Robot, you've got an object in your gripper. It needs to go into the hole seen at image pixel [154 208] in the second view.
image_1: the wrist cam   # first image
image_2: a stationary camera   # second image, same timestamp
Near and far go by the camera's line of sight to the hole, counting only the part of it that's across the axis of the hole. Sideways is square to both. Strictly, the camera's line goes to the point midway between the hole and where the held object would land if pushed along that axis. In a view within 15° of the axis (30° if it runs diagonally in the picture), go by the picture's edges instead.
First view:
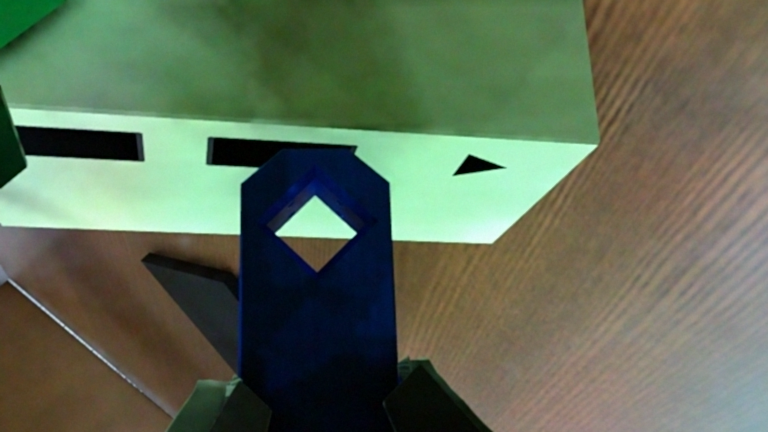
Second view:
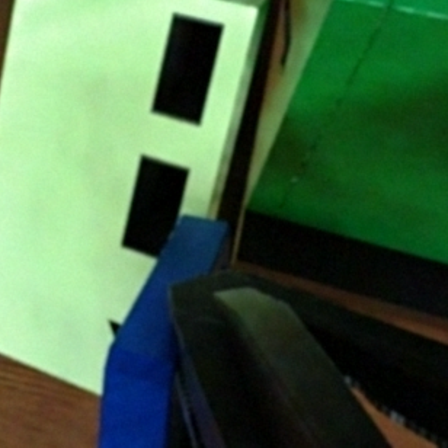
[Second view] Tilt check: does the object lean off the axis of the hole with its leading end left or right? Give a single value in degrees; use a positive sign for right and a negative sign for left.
1

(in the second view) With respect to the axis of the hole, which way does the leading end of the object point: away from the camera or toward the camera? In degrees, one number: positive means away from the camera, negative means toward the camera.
-1

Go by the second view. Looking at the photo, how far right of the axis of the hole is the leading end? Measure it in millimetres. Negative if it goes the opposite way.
12.0

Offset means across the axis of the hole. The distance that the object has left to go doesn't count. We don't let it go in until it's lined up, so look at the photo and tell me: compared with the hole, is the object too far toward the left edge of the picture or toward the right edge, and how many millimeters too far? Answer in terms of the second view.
Toward the right edge, 12.0 mm

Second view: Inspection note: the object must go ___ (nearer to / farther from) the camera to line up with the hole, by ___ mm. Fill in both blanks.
Nearer to, 0.9 mm

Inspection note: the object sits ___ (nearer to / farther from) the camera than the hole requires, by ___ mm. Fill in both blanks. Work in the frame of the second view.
Farther from, 0.9 mm

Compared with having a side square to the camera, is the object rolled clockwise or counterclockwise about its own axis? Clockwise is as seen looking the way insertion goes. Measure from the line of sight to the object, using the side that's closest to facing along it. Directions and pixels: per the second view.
counterclockwise

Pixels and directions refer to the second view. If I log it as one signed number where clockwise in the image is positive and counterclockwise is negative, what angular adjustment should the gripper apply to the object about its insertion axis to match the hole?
8°

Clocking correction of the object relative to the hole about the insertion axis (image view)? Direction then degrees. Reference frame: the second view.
CW 8 deg

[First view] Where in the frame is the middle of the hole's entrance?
(280, 155)

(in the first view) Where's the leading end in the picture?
(314, 160)

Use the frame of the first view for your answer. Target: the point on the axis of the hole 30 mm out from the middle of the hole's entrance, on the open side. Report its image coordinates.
(279, 369)

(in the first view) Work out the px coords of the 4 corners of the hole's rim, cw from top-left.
(213, 137), (352, 146), (341, 171), (211, 164)

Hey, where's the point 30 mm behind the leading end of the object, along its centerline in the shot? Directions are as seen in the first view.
(319, 401)

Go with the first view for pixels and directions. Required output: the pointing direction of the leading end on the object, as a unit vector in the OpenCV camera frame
[-0.04, -0.95, 0.31]

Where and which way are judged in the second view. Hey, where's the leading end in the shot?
(205, 254)

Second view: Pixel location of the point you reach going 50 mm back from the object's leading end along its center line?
(135, 422)

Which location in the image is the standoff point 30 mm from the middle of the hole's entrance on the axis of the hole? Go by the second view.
(114, 276)

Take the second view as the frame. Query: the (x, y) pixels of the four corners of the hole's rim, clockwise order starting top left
(141, 157), (188, 171), (167, 259), (122, 243)

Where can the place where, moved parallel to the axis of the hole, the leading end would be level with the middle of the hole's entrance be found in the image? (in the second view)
(209, 242)

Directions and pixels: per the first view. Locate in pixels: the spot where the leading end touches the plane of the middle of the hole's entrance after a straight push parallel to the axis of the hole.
(314, 121)

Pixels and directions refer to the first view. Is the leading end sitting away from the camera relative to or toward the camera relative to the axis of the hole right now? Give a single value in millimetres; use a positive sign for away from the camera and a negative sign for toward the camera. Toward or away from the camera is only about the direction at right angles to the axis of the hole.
-11.2
